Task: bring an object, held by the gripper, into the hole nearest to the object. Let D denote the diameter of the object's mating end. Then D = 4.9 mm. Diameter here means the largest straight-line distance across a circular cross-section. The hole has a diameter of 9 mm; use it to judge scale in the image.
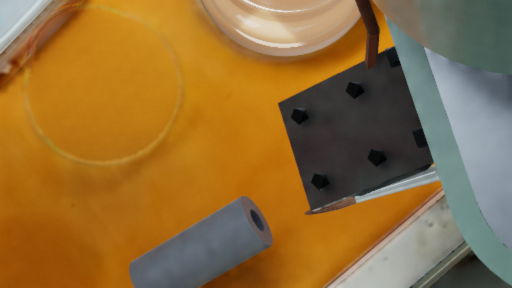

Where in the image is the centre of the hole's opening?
(257, 220)
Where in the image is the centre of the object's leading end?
(304, 213)
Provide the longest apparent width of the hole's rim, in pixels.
25 px
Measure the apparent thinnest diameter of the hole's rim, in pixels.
7 px
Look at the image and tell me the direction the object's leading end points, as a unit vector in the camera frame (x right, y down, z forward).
[-0.93, 0.31, 0.20]
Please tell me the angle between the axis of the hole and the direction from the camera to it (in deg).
74°
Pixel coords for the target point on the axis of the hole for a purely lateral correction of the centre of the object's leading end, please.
(295, 198)
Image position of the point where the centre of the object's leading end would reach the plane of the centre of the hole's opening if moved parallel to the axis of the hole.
(266, 236)
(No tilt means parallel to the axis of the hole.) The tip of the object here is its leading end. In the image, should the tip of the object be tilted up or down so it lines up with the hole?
down
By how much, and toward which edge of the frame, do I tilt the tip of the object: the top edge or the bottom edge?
13° toward the bottom edge
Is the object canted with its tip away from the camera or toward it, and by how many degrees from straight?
Tip toward the camera, 3°
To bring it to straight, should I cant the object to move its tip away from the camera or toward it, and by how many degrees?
Tip away from the camera, 3°
